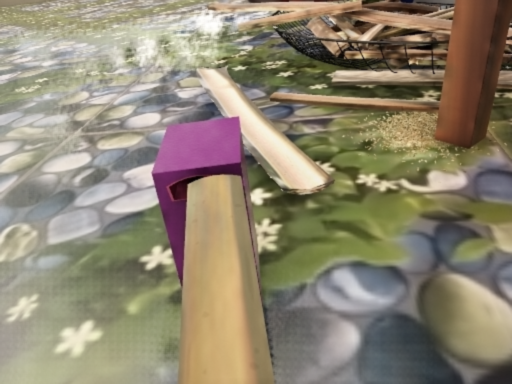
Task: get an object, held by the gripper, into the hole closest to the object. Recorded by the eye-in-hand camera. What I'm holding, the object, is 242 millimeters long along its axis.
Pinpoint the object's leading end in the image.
(214, 182)
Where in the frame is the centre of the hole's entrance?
(199, 186)
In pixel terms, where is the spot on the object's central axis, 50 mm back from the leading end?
(219, 257)
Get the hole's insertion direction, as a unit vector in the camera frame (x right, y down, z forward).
[-0.04, -0.48, 0.87]
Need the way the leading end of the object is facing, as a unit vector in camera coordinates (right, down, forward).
[-0.10, -0.49, 0.86]
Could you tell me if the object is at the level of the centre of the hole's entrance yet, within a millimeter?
no
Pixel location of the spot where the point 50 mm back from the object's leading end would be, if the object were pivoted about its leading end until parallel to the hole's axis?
(209, 256)
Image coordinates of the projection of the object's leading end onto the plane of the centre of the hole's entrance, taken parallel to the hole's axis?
(215, 176)
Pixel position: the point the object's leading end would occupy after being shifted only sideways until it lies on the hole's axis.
(198, 192)
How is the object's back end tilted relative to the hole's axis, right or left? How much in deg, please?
right, 3°
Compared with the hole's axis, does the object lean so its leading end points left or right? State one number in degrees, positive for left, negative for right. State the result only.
3
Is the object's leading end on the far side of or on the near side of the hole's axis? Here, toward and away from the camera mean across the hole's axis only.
near side
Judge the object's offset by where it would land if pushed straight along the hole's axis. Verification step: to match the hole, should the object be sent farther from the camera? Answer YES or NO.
YES
